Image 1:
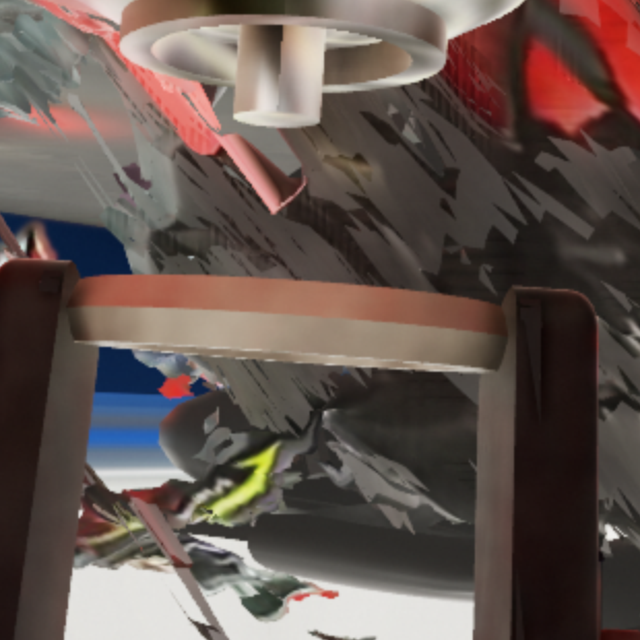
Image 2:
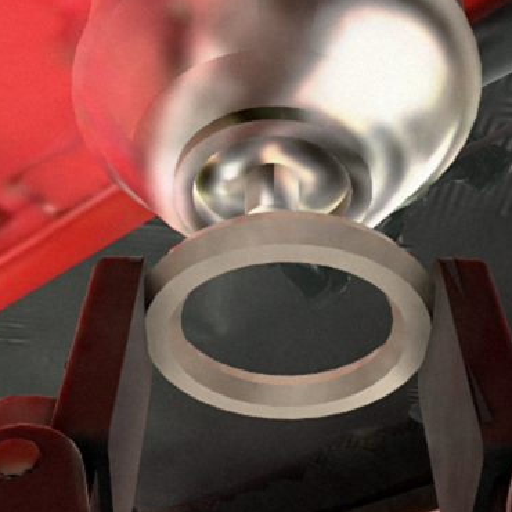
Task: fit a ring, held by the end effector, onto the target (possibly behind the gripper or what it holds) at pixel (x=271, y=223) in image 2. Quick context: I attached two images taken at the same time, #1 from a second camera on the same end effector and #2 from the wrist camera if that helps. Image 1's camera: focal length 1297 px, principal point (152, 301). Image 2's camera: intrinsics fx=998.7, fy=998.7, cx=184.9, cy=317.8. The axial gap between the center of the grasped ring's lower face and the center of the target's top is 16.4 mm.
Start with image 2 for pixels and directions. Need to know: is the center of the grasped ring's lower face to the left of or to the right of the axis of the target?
Right
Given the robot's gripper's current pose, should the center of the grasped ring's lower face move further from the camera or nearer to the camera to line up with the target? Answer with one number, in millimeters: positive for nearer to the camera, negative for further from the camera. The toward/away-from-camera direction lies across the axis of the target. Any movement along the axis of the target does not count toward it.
0
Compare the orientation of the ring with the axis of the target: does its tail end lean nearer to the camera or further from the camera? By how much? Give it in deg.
Nearer, 1 deg
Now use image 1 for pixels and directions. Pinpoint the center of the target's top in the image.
(276, 119)
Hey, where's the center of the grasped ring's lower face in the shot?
(287, 296)
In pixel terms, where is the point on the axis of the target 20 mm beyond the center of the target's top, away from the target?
(262, 334)
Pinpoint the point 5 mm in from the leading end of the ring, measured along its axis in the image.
(283, 351)
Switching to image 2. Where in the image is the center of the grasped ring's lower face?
(285, 308)
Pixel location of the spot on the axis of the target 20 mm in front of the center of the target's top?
(270, 331)
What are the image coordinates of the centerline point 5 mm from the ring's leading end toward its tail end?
(285, 337)
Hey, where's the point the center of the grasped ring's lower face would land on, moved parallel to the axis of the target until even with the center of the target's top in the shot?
(285, 221)
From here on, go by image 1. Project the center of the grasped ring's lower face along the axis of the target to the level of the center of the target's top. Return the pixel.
(298, 119)
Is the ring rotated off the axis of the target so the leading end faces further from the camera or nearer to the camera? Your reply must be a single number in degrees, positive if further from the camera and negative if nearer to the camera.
1
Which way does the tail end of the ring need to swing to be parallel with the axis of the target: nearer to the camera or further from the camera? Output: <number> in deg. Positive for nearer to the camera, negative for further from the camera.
-1
